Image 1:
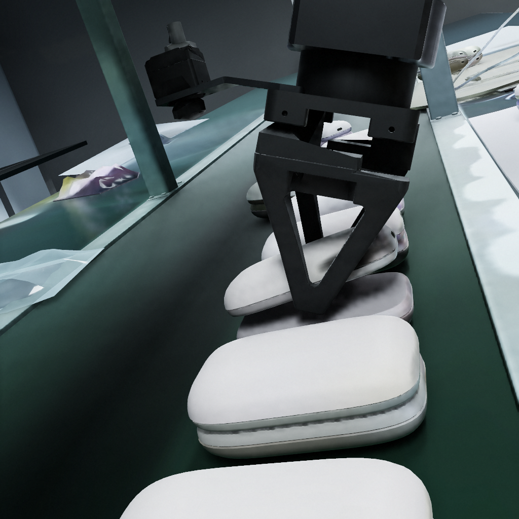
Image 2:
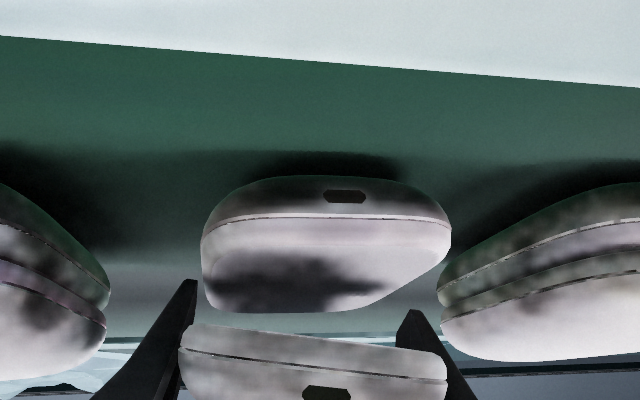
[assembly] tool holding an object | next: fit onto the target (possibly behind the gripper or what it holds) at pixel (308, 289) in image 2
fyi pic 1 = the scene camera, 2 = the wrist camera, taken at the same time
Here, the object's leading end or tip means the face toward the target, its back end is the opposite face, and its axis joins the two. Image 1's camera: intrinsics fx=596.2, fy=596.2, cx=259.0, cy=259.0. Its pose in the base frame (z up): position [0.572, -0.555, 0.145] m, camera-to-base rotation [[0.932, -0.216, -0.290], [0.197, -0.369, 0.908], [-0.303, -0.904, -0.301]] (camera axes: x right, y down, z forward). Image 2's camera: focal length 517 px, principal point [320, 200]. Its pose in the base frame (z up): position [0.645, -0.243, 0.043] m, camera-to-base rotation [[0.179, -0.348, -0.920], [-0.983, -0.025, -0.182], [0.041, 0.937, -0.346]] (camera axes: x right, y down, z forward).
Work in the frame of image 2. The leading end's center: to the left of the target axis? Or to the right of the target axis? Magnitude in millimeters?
2.7 mm left
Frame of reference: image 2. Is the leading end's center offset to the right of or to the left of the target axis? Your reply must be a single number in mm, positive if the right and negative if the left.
-2.7
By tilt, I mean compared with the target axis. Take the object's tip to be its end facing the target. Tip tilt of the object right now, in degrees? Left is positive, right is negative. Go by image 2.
-9°
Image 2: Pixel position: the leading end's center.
[299, 335]
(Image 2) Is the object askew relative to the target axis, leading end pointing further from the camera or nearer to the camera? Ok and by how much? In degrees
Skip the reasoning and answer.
6° nearer
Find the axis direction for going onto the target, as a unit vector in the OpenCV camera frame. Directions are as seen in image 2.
[-0.04, -0.94, 0.35]
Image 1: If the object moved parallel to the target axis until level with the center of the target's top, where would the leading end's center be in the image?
[320, 301]
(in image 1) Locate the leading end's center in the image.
[314, 281]
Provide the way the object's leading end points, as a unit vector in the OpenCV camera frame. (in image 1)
[0.39, 0.91, 0.13]
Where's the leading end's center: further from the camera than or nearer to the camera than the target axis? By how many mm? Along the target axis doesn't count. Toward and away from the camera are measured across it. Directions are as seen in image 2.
0.1 mm further
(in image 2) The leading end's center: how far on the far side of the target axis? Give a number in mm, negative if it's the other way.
+0.1
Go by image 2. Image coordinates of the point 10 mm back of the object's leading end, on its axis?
[294, 374]
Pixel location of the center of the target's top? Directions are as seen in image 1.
[321, 303]
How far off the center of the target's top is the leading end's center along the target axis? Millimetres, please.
12.3 mm
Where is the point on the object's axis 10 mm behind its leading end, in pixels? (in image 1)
[307, 264]
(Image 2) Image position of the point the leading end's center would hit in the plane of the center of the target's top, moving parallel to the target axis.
[298, 289]
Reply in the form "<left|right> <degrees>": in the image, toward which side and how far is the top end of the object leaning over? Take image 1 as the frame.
left 5
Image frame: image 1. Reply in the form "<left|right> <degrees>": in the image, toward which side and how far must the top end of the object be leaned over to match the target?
right 5
